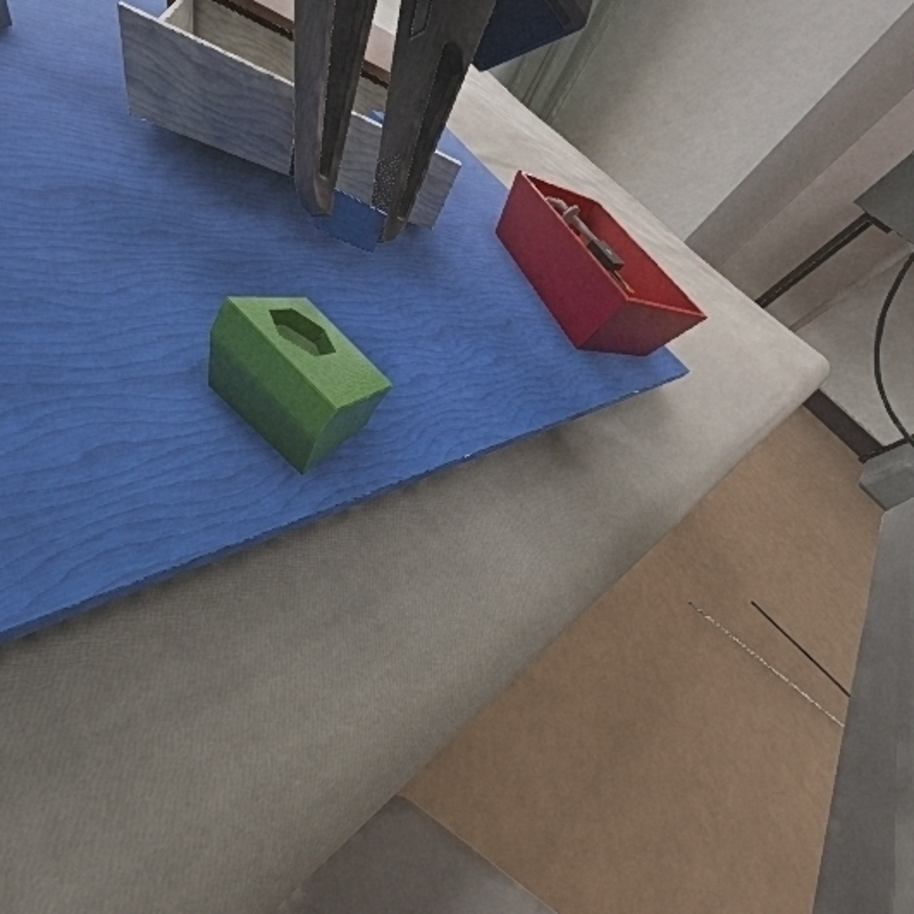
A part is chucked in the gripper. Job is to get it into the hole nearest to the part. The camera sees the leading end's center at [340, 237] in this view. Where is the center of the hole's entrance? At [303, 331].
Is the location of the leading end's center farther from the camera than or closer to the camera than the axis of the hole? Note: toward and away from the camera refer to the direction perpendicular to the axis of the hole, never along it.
Farther
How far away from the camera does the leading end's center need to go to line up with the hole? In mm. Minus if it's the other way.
-15.4
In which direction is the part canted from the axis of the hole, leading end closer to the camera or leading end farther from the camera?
Closer
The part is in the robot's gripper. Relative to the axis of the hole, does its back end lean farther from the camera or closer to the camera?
Farther
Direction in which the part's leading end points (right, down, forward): [-0.40, 0.80, 0.45]
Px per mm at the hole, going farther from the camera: 1.3
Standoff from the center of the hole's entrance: 28.5 mm
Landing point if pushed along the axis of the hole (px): [300, 307]
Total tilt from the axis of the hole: 15 degrees
